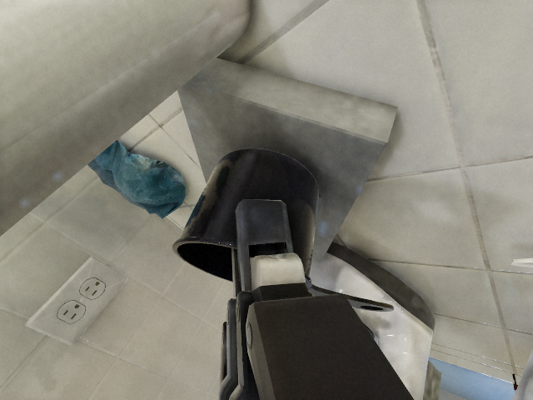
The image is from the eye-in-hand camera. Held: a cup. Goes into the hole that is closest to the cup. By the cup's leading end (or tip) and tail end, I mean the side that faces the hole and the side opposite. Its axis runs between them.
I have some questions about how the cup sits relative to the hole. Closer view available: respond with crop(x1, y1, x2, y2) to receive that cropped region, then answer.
crop(170, 60, 400, 290)
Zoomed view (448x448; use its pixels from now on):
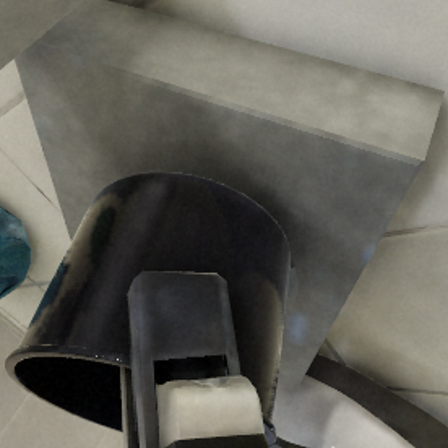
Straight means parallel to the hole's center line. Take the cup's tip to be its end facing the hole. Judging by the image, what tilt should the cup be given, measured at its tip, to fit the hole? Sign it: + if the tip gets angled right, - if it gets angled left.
13°
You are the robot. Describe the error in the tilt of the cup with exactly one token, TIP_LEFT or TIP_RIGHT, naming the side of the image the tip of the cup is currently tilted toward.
TIP_LEFT
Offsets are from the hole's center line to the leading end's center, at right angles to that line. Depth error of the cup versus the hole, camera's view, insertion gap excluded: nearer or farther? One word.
nearer
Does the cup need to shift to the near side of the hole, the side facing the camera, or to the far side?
far
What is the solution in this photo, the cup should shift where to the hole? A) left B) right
B
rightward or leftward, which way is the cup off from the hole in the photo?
leftward
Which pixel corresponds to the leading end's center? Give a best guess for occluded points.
[189, 239]
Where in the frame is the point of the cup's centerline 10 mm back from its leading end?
[182, 262]
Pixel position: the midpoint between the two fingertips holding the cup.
[170, 295]
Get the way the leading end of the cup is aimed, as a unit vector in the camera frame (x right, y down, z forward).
[0.24, -0.83, 0.50]
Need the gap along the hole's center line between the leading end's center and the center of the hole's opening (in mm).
8.8 mm
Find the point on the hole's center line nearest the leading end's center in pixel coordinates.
[191, 276]
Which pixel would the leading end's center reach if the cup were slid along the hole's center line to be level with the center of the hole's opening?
[200, 221]
